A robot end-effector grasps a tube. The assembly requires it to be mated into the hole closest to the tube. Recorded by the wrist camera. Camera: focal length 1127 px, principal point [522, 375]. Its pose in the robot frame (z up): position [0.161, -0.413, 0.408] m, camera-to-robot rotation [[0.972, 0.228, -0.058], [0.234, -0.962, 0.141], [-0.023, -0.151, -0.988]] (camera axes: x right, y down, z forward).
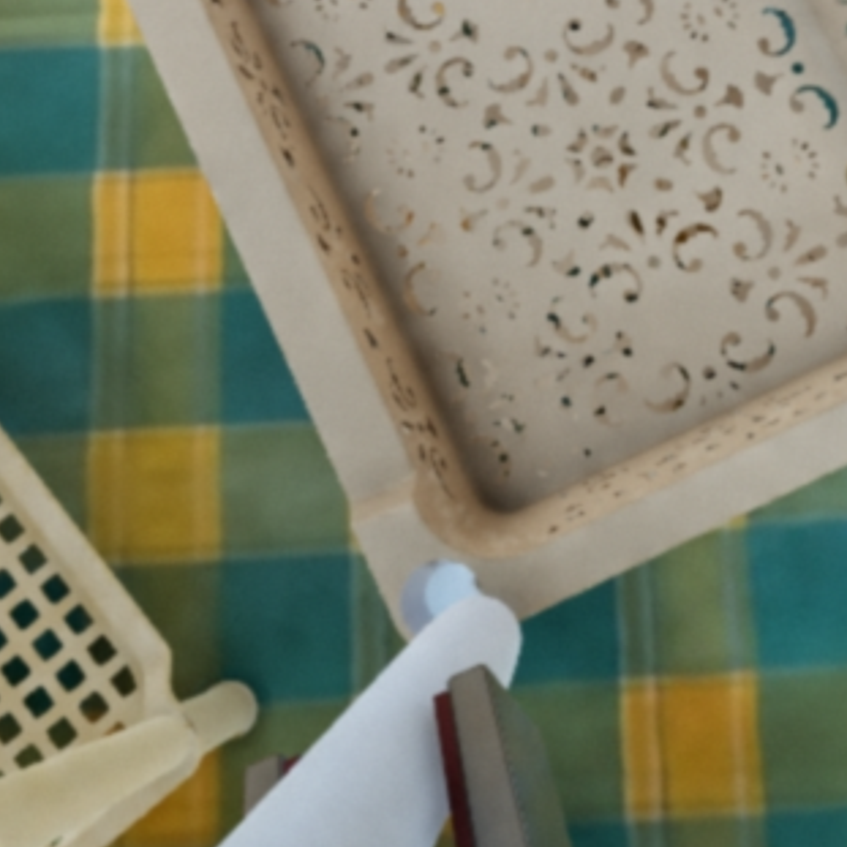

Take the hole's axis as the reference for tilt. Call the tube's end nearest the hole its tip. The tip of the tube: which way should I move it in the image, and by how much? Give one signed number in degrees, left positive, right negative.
6°
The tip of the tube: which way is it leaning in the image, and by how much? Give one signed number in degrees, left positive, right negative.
-6°
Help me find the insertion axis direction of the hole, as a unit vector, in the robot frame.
[0.00, 0.00, -1.00]
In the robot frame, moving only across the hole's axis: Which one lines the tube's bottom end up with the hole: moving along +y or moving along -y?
+y
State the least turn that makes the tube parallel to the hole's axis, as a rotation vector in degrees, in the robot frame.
[-10, 4, 0]
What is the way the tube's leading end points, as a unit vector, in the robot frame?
[0.06, 0.18, -0.98]
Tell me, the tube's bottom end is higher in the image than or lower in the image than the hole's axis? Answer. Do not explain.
Lower
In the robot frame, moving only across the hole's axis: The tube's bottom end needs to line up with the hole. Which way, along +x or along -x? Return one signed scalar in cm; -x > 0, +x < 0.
0.96
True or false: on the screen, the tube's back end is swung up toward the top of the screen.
False
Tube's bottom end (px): [479, 637]
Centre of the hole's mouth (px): [441, 601]
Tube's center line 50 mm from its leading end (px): [420, 725]
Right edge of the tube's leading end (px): [521, 638]
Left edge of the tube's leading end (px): [438, 635]
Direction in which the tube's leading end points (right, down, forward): [0.12, -0.01, 0.99]
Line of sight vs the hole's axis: 6 degrees
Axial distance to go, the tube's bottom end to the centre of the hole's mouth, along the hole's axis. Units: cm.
Hard to tell when looking along the axis: probably 0.00 to 2.30 cm. A look from the side would settle it.
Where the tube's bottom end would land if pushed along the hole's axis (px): [485, 630]
